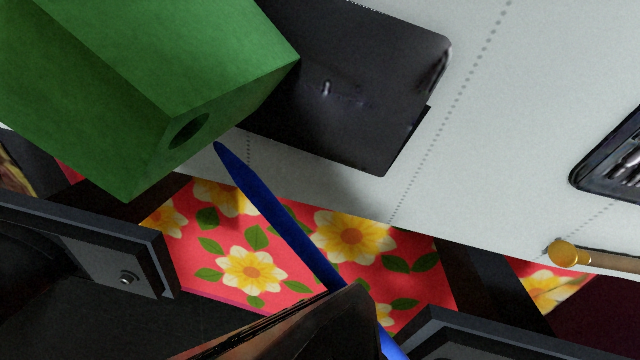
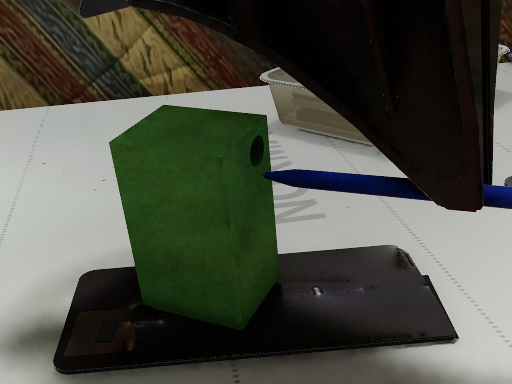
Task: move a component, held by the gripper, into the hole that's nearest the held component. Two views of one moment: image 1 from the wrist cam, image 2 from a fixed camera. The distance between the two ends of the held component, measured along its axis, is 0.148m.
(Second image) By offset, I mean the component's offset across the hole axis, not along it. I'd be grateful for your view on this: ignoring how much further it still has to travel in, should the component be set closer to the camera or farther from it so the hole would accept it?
farther
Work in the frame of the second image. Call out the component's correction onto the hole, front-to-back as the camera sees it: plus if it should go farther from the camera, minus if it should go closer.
+0.6 mm
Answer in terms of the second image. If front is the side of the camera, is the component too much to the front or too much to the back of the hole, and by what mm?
Too much to the front, 0.6 mm.
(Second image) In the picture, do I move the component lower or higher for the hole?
Move it higher in the picture.
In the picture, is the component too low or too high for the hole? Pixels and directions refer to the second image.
It's too low in the picture.
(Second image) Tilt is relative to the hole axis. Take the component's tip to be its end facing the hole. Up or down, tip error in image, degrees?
Down 3°
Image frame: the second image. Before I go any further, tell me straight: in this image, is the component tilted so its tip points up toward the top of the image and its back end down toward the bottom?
No
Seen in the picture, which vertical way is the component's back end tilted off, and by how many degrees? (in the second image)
Up, 3°
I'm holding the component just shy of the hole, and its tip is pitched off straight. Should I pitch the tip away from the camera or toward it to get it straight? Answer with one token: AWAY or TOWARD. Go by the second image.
TOWARD
